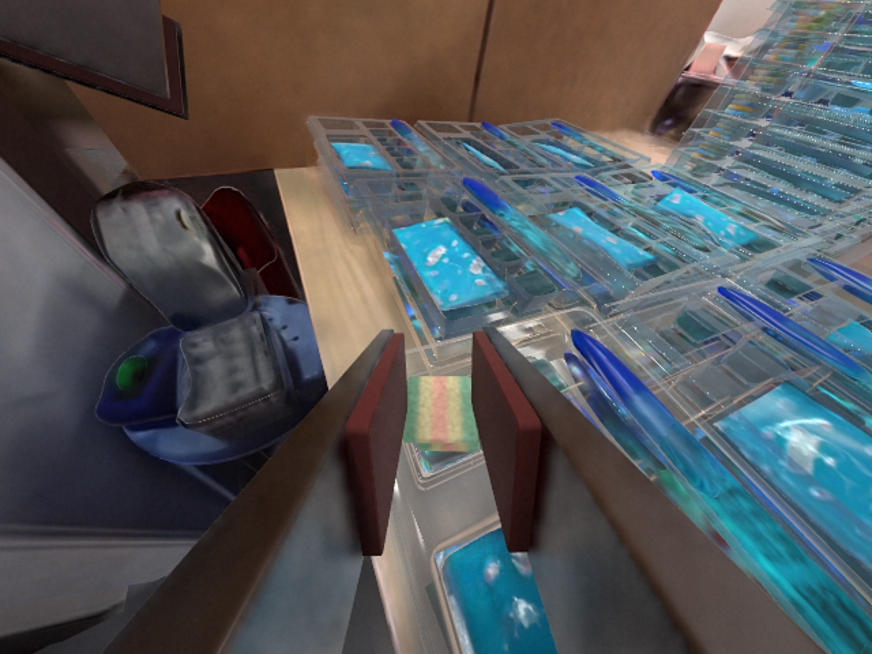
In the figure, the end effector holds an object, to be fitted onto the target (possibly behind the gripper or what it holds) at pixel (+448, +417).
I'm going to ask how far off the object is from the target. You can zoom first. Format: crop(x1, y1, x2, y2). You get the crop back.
crop(350, 330, 530, 510)
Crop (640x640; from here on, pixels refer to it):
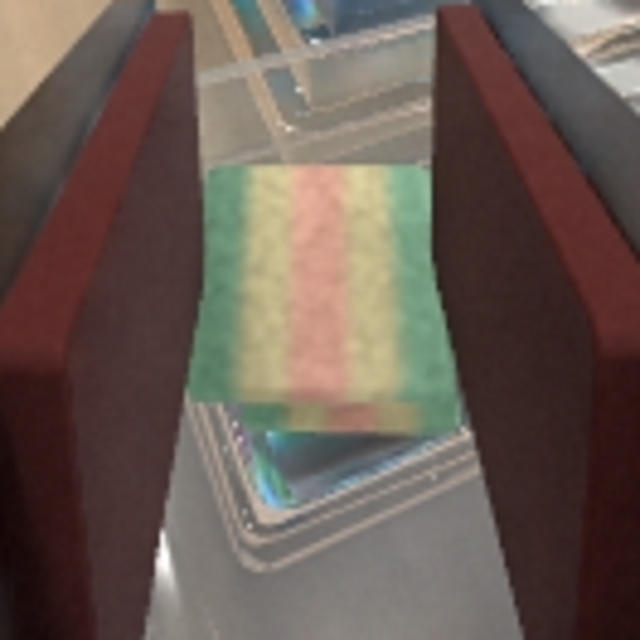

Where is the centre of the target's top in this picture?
(348, 311)

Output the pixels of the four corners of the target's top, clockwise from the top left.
(247, 207), (440, 215), (464, 429), (239, 425)

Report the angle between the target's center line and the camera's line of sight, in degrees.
22°

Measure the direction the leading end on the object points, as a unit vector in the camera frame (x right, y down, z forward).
[0.01, 0.76, 0.65]

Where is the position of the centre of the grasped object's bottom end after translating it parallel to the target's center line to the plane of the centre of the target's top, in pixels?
(301, 340)

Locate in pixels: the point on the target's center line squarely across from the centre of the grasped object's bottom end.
(371, 251)

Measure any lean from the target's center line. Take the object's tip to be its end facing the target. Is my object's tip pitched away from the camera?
No.

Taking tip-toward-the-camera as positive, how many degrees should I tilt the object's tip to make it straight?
-7 degrees

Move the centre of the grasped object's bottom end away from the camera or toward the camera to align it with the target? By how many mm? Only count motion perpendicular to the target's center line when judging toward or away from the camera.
Away, 4.4 mm

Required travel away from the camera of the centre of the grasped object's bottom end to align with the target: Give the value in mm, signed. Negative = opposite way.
4.4

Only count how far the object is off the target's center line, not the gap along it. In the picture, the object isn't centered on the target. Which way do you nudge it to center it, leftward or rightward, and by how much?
Rightward, 3.5 mm

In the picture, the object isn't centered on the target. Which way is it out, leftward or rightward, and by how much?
Leftward, 3.5 mm

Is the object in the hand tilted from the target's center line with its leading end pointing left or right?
Right

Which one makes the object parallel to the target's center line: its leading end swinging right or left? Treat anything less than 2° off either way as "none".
Left

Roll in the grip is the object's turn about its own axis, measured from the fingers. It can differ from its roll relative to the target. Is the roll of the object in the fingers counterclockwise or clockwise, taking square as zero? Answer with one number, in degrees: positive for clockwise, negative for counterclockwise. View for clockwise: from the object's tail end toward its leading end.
1
